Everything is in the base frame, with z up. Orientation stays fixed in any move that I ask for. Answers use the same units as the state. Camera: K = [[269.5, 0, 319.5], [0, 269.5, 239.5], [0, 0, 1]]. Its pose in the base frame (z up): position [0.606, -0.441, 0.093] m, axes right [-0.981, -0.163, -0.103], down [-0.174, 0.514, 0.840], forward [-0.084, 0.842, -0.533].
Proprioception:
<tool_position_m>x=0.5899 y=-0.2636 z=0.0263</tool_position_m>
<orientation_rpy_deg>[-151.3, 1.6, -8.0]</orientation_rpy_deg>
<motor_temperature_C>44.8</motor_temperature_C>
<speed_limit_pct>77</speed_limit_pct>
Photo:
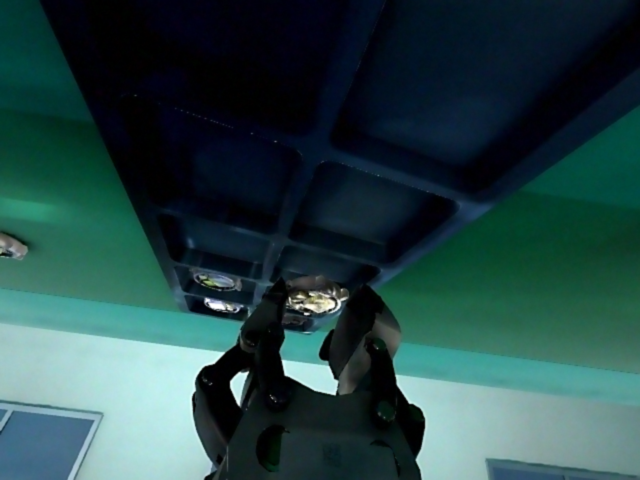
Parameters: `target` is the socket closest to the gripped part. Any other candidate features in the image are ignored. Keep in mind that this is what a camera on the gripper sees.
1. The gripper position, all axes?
x=0.5899 y=-0.2636 z=0.0263

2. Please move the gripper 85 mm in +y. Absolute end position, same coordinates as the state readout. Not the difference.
x=0.5899 y=-0.1786 z=0.0263
